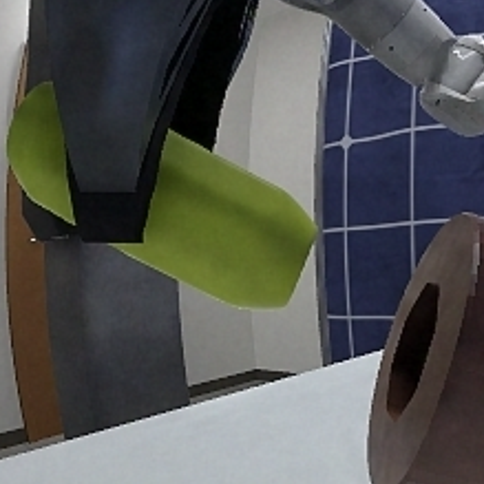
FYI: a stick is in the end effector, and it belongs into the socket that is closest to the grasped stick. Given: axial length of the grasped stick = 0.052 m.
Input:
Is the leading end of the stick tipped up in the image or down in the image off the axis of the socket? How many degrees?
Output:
3° down

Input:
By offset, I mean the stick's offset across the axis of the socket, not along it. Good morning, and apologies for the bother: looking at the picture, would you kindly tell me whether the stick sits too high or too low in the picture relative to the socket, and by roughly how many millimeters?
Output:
Too high, by 6 mm

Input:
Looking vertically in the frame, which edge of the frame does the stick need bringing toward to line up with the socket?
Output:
The bottom edge

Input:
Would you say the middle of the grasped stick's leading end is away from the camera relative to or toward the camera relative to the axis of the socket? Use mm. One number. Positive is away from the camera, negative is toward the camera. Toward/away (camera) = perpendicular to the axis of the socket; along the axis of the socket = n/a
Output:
8

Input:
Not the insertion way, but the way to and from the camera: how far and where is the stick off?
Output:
8 mm too far from the camera

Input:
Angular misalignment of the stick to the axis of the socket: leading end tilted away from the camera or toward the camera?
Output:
away

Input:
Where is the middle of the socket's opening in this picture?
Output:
(410, 349)

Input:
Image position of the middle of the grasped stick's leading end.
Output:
(301, 268)

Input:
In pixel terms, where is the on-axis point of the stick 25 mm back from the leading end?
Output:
(159, 197)

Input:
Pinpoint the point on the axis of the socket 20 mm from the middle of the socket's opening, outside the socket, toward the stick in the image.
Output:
(279, 301)

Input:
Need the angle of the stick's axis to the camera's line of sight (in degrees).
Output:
88

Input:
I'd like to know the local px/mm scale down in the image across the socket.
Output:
7.0

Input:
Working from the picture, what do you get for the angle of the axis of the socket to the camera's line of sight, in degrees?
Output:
77

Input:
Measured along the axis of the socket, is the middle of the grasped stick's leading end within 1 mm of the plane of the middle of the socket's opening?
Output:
no

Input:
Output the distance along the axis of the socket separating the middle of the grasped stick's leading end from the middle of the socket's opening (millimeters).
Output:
19

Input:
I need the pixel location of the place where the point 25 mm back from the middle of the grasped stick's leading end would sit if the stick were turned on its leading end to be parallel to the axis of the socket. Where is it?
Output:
(158, 206)

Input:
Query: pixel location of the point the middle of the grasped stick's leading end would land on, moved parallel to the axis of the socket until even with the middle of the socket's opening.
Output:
(411, 310)
